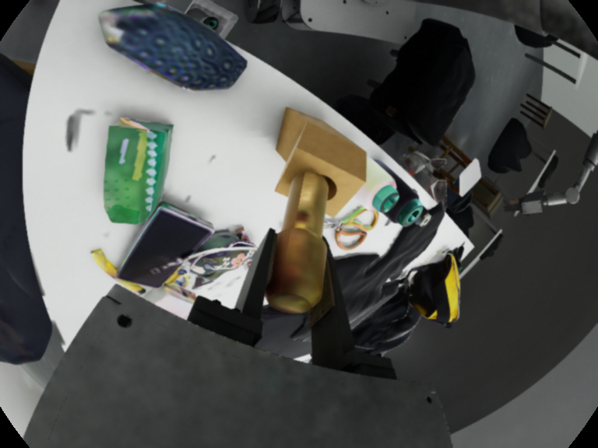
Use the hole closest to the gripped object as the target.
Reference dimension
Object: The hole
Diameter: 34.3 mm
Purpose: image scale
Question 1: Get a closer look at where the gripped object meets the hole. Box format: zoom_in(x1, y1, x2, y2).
zoom_in(230, 100, 430, 300)
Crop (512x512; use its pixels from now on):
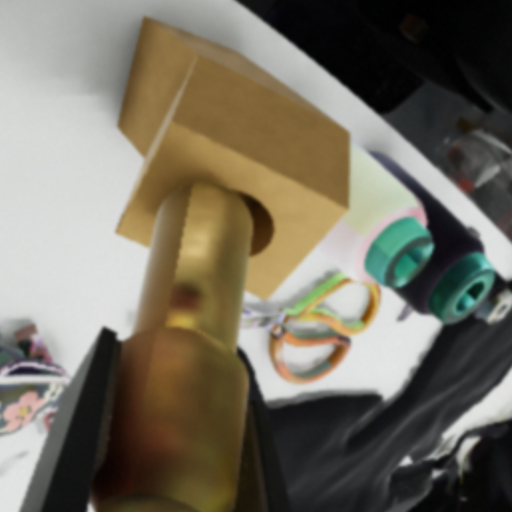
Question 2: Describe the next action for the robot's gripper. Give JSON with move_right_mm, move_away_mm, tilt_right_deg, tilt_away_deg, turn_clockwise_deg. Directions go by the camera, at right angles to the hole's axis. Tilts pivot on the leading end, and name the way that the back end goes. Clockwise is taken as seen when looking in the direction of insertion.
{"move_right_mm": 7.3, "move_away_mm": 2.9, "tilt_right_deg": -3, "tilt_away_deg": 9, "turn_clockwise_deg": 0}
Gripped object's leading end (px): (205, 220)
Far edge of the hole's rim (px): (217, 257)
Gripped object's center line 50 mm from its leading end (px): (188, 320)
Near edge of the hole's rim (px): (235, 189)
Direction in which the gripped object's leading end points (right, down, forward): [0.13, -0.68, 0.72]
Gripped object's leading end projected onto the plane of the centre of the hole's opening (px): (207, 214)
